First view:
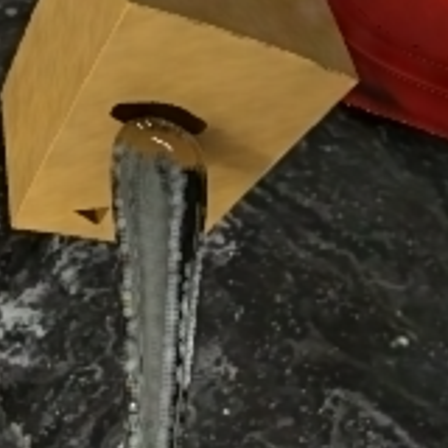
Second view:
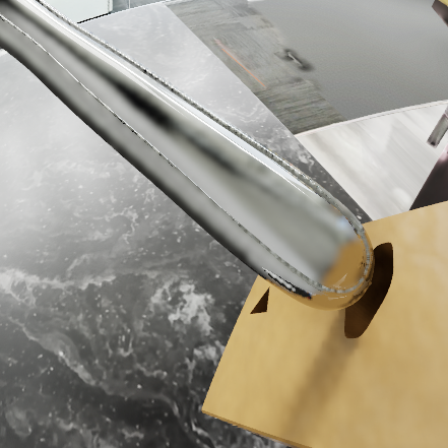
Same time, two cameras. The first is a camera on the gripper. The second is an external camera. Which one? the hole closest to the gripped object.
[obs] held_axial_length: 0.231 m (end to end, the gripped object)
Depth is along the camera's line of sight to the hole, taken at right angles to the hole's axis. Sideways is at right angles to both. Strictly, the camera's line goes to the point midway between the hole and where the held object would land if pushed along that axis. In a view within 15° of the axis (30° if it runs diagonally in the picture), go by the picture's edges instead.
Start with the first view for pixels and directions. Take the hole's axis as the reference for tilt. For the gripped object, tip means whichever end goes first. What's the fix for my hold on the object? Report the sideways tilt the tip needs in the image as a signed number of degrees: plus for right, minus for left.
-7°
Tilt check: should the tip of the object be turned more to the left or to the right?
left
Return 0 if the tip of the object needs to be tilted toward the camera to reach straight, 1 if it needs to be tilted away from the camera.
1
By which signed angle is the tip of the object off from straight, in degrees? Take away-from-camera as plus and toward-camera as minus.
-6°
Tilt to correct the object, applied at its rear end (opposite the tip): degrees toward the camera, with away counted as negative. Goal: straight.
6°
